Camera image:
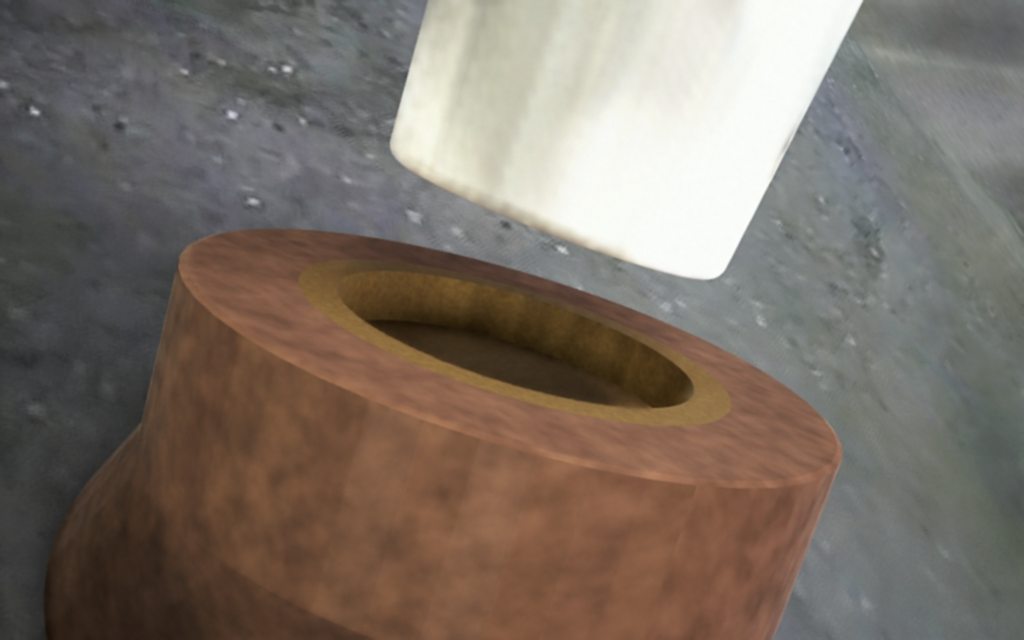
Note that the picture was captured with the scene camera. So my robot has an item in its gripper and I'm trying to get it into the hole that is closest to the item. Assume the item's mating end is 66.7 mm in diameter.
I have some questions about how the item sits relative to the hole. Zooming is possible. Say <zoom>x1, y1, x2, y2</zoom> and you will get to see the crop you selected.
<zoom>170, 0, 750, 580</zoom>
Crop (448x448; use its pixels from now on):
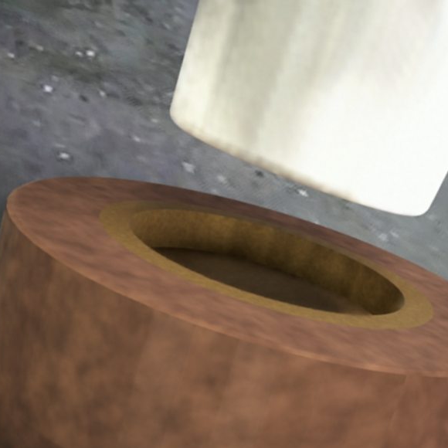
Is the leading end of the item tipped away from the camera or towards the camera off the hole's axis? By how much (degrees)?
Towards, 2°
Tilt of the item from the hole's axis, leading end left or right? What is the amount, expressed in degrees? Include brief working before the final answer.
Leading end at [296, 167]
30 mm back along its center line: [342, 47]
If it were straight, that would be at [333, 43]
The difference has a component of 9.5 px right
At about 4.31 px/mm, that's 9.5 / 4.31 = 2.2 mm
Its rear end leans asin(2.2 / 30) = 4° that way, so its leading end points left
=> Left, 4°
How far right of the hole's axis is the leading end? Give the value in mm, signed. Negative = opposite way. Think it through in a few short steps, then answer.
Leading end at [296, 167], hole at [268, 257]
Gap along the axis ≈ 23.2 mm
Pushed straight in, it lands at [268, 257]
Its miss has a component of 0.3 px right
Scale that way ≈ 4.08 px/mm
Offset = 0.3 / 4.08 = 0.1 mm
=> 0.1
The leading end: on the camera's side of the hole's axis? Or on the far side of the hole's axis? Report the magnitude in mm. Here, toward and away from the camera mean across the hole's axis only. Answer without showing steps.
0.0 mm
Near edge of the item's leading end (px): [291, 182]
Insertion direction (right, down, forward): [-0.28, 0.93, 0.23]
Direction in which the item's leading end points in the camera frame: [-0.35, 0.92, 0.19]
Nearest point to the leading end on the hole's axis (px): [295, 167]
